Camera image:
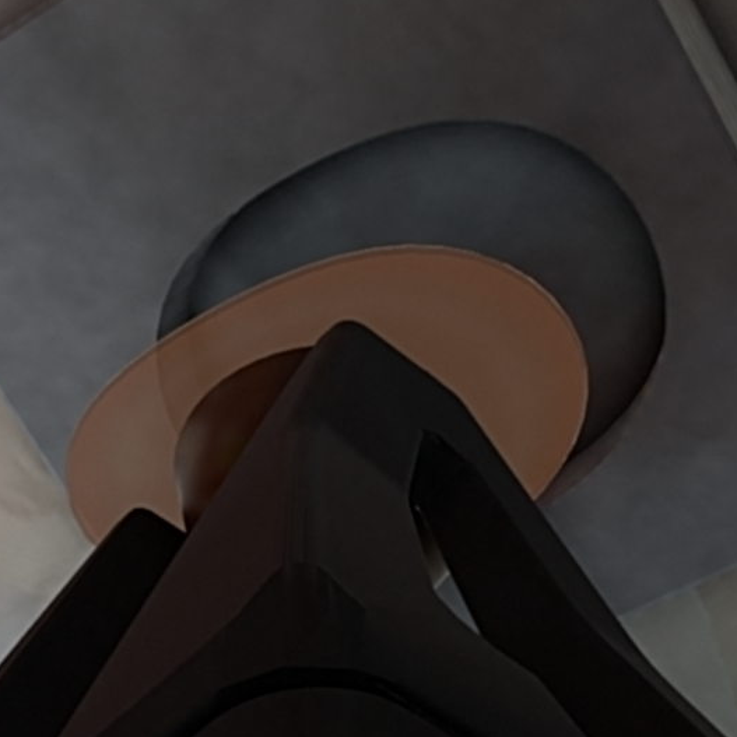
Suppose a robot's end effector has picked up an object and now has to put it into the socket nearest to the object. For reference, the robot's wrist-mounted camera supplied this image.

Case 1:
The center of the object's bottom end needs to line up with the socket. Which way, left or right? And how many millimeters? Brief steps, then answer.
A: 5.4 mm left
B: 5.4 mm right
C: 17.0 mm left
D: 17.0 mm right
Leading end at [326, 436], socket at [403, 341]
Gap along the axis ≈ 9.8 mm
Pushed straight in, it lands at [349, 404]
Its miss has a component of 54.7 px left
Scale that way ≈ 10.21 px/mm
Offset = 54.7 / 10.21 = 5.4 mm
Answer: B

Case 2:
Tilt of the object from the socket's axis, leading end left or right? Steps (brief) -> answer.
Leading end at [326, 436]
10 mm back along its center line: [336, 510]
If it were straight, that would be at [300, 473]
The difference has a component of 32.7 px right
At about 11.15 px/mm, that's 32.7 / 11.15 = 2.9 mm
Its back end leans asin(2.9 / 10) = 17° that way, so its leading end points left
Answer: left

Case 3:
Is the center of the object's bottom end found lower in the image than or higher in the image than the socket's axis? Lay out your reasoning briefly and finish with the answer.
Leading end at [326, 436], socket at [403, 341]
Gap along the axis ≈ 9.8 mm
Pushed straight in, it lands at [349, 404]
Its miss has a component of 66.1 px toward the bottom of the picture
Scale that way ≈ 9.97 px/mm
Offset = 66.1 / 9.97 = 6.6 mm
Answer: lower

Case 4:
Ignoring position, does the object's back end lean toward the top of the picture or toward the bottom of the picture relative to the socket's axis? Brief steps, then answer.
Leading end at [326, 436]
10 mm back along its center line: [336, 510]
If it were straight, that would be at [300, 473]
The difference has a component of 39.4 px toward the bottom of the picture
At about 10.69 px/mm, that's 39.4 / 10.69 = 3.7 mm
Its back end leans asin(3.7 / 10) = 22° that way, so its leading end points toward the top of the picture
Answer: down

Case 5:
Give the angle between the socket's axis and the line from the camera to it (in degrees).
19

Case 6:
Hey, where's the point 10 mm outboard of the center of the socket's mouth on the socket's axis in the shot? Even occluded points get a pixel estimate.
[382, 371]

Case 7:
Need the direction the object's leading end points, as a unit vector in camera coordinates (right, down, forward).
[-0.12, -0.67, 0.73]

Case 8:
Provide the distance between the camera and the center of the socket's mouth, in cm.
17.5 cm

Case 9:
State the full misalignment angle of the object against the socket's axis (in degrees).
28
